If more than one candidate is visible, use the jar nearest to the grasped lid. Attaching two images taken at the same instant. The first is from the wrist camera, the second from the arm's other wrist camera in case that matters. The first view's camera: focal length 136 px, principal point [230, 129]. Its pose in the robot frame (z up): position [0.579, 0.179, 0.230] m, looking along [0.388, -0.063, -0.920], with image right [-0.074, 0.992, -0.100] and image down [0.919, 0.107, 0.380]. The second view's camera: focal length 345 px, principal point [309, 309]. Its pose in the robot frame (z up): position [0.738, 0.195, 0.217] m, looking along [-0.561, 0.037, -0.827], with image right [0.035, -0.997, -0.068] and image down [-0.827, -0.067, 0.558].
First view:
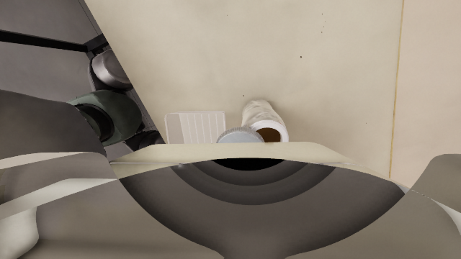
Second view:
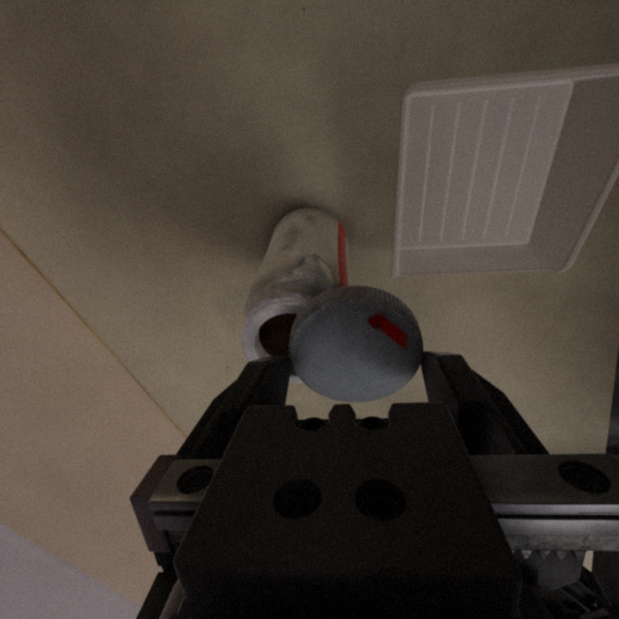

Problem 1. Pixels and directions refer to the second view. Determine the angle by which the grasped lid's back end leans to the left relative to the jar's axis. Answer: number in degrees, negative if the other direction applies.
0.9
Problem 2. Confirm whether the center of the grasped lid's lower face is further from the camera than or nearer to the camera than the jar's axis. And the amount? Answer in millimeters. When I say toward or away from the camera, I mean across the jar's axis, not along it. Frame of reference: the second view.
nearer, 8.1 mm
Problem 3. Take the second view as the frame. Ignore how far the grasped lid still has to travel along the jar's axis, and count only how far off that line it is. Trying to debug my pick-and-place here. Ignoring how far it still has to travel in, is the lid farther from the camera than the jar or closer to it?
Closer
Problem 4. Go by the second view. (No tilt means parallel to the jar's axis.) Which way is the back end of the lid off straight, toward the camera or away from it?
Toward the camera, by 2.8°.
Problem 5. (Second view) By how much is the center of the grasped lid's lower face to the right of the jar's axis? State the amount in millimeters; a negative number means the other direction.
25.1
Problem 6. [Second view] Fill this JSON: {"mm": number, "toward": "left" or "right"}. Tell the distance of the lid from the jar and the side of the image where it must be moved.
{"mm": 25.1, "toward": "left"}
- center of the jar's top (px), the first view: [266, 143]
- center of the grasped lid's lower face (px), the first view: [240, 149]
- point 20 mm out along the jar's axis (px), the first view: [269, 153]
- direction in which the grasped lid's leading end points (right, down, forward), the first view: [0.09, -0.43, 0.90]
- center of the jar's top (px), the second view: [292, 347]
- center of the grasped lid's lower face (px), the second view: [354, 341]
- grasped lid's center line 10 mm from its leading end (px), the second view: [354, 357]
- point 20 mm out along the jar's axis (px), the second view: [286, 382]
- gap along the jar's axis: 3.5 mm
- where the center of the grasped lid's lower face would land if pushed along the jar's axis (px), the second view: [353, 336]
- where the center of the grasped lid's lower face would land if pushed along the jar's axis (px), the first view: [240, 147]
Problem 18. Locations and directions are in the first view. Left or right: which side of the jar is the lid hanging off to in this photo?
left
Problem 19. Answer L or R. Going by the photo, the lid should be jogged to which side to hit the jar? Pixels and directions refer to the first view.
R
